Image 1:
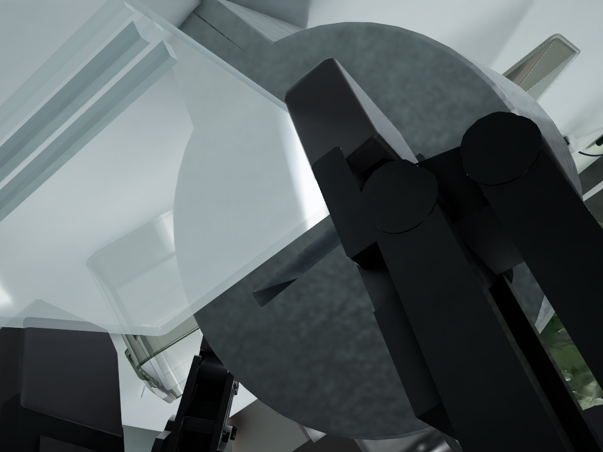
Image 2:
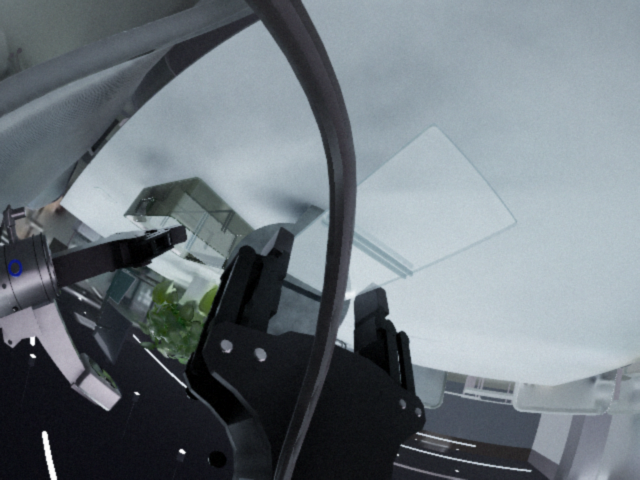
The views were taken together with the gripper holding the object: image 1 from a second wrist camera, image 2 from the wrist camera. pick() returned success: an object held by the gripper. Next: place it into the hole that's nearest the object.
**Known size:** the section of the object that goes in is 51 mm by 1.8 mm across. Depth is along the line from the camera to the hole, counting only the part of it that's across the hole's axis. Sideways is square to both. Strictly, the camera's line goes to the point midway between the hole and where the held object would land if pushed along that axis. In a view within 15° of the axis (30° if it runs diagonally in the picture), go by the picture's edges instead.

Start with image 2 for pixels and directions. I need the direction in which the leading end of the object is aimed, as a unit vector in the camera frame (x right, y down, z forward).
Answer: [-0.54, 0.39, 0.75]
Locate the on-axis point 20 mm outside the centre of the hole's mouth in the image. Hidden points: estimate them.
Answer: (298, 281)
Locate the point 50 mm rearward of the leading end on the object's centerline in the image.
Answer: (363, 250)
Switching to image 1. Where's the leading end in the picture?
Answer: (263, 257)
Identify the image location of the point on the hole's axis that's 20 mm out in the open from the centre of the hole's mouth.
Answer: (290, 246)
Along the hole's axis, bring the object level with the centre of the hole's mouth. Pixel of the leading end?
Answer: (345, 237)
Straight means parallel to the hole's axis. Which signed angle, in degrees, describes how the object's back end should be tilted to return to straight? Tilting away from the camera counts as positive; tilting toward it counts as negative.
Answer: +4°
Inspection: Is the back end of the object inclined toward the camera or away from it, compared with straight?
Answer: The back end is inclined 4° toward the camera.
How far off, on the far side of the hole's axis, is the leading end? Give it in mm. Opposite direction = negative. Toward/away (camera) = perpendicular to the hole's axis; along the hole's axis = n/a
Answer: -2.4
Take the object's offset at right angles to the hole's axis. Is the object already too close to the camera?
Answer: Yes
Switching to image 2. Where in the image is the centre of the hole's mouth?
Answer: (290, 286)
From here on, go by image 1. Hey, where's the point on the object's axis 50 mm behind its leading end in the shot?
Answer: (26, 192)
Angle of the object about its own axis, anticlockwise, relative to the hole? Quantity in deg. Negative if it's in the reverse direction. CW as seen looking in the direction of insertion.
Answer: -1
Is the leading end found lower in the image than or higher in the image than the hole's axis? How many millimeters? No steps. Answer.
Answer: lower, 0.9 mm
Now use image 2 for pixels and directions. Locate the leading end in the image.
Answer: (306, 282)
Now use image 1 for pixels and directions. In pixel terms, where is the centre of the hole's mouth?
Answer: (334, 236)
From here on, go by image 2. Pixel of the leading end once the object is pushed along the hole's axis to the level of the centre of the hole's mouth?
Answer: (291, 289)
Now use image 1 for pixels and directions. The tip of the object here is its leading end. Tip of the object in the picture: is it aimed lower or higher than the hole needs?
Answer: lower
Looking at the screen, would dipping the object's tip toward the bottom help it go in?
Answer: No
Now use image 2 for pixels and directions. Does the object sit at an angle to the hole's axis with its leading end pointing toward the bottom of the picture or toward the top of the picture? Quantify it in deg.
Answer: 0°
